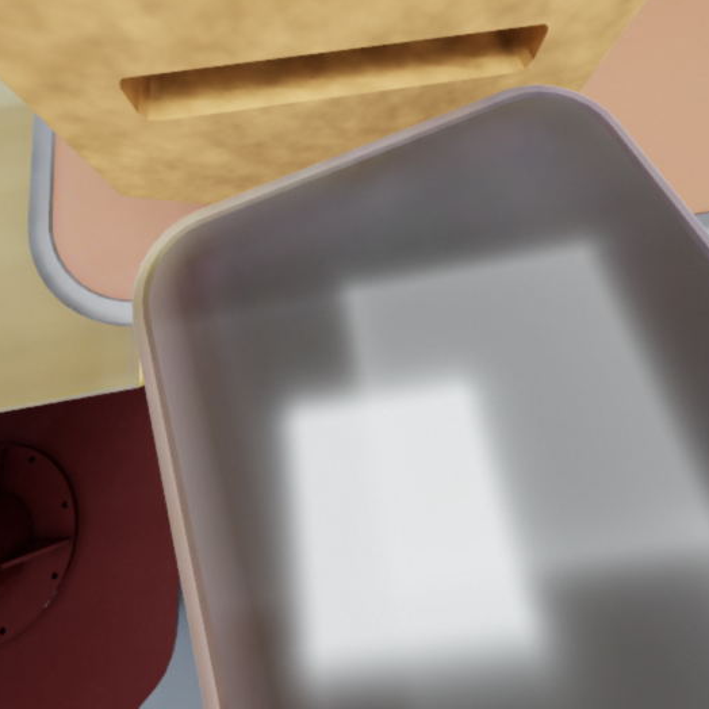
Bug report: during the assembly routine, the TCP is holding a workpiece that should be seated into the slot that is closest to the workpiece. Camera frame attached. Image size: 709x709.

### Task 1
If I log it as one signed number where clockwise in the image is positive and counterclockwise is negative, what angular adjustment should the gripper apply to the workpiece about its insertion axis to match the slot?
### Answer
5°
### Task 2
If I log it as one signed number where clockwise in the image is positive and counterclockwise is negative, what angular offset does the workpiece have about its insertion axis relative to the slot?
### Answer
-5°
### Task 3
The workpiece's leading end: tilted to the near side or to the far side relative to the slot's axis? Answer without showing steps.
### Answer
near side
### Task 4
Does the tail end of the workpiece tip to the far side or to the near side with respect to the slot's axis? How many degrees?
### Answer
6 degrees to the far side
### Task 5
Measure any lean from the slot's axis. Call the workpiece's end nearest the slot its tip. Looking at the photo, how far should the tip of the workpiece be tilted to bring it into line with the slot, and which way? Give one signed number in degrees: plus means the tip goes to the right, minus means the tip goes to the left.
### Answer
12°
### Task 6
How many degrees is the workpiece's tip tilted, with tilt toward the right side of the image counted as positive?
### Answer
-12°
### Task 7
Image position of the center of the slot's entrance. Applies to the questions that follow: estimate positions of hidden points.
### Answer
[340, 74]
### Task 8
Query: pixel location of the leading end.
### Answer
[356, 158]
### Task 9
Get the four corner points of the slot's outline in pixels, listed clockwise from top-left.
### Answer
[114, 79], [552, 23], [527, 71], [145, 122]
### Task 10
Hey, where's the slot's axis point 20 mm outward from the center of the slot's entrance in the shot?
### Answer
[359, 159]
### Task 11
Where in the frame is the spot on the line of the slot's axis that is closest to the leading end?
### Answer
[359, 158]
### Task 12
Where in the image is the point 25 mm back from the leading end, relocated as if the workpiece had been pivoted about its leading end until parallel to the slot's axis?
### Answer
[386, 303]
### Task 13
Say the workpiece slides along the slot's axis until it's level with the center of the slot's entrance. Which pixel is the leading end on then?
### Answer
[338, 75]
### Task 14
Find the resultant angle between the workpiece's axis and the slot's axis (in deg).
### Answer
13
